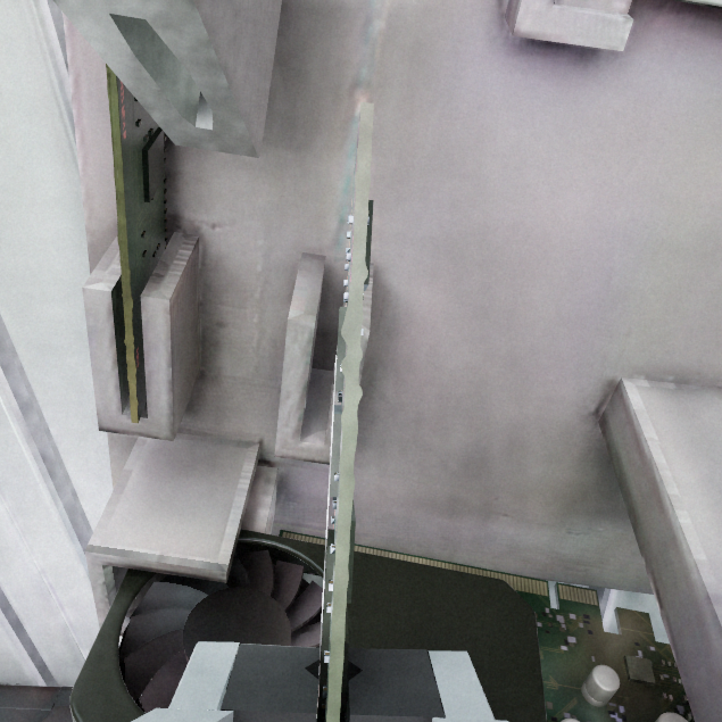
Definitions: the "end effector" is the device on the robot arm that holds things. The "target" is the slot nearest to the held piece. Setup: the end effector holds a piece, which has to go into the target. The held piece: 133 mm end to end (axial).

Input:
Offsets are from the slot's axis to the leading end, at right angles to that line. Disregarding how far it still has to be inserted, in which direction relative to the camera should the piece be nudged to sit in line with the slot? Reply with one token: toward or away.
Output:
toward
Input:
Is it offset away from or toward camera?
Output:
Away
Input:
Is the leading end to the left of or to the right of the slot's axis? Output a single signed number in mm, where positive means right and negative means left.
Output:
+20.6
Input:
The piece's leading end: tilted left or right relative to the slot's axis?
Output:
left
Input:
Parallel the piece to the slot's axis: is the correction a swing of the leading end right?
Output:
yes
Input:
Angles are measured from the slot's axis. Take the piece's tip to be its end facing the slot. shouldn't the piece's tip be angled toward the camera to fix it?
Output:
yes
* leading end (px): (361, 145)
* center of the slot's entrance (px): (176, 85)
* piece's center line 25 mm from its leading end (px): (349, 359)
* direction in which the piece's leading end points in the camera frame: [0.06, -1.00, -0.03]
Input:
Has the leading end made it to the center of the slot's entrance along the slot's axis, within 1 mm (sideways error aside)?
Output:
yes
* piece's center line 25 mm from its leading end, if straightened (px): (330, 357)
